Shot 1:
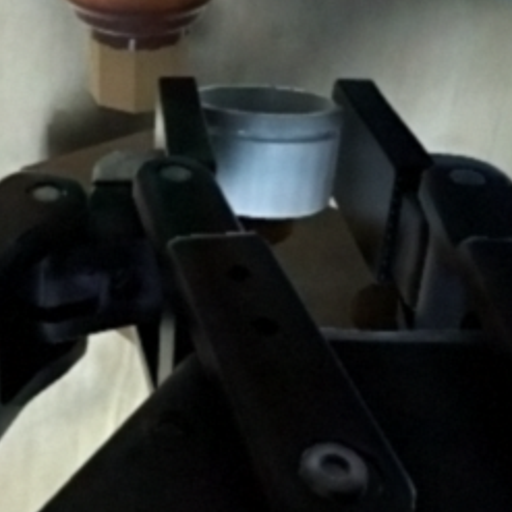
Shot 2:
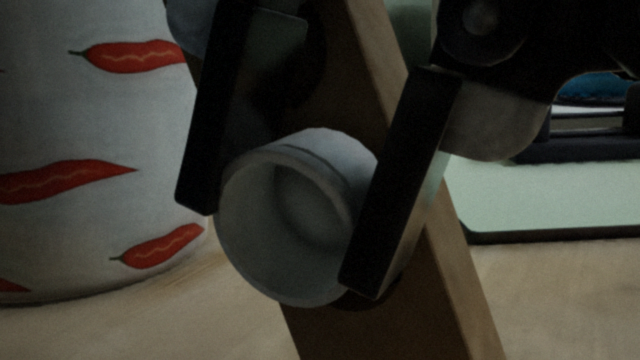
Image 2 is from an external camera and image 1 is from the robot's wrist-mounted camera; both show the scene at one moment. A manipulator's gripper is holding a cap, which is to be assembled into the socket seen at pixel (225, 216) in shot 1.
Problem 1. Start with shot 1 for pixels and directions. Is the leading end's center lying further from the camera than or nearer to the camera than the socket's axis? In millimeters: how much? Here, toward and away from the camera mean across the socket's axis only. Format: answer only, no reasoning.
Nearer, 19.2 mm
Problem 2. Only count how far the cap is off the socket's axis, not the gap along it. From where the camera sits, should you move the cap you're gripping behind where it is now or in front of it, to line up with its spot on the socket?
Behind
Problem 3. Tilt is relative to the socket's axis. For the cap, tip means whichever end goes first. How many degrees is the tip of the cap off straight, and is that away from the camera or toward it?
8.0°, toward the camera
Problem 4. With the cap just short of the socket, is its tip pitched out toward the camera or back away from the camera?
Out toward the camera
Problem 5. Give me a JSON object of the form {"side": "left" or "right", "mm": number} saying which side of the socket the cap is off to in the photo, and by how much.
{"side": "right", "mm": 6.0}
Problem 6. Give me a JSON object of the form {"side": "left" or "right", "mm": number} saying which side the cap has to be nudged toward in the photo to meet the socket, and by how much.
{"side": "left", "mm": 6.0}
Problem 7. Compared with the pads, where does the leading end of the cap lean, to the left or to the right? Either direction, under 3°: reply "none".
none
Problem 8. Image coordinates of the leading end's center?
[256, 197]
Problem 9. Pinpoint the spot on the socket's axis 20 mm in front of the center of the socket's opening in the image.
[230, 132]
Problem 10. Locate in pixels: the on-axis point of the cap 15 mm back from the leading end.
[261, 122]
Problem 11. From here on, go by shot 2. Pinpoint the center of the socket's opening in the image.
[342, 253]
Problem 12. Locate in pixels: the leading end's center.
[331, 191]
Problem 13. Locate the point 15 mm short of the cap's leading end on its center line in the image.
[293, 222]
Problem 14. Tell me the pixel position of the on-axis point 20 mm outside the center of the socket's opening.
[305, 288]
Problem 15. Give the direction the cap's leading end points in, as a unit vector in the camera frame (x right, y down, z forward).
[0.47, -0.35, 0.81]
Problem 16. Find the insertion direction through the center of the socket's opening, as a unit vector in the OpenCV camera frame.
[0.42, -0.24, 0.88]
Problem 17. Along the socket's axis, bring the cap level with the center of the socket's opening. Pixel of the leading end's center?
[356, 175]
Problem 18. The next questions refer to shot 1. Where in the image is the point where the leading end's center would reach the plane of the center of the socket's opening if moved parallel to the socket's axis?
[251, 262]
